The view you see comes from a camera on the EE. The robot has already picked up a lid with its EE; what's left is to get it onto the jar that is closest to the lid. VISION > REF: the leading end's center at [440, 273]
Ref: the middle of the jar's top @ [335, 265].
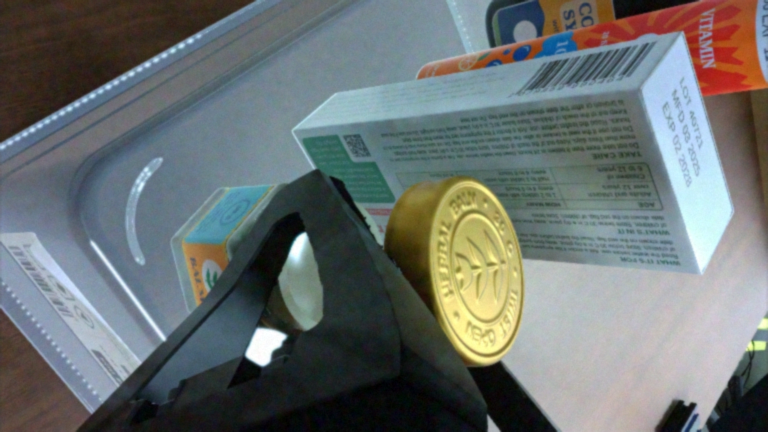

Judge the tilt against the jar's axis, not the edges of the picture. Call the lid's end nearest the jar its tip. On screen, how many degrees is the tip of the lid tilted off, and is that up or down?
10°, down
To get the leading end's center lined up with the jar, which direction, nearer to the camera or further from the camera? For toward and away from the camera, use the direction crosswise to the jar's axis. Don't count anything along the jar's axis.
further
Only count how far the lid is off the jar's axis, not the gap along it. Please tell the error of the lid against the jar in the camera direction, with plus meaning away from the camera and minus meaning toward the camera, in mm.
-0.8 mm
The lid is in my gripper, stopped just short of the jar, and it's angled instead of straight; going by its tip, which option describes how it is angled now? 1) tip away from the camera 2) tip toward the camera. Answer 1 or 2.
2
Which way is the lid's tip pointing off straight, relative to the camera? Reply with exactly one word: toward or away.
toward
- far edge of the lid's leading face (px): [487, 278]
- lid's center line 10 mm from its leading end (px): [480, 268]
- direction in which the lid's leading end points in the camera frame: [-0.78, 0.16, 0.60]
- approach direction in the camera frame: [-0.70, 0.00, 0.71]
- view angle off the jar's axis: 41 deg
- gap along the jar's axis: 35.6 mm
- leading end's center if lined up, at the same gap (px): [442, 273]
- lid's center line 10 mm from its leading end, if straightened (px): [477, 276]
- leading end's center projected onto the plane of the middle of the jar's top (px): [333, 265]
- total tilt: 12 deg
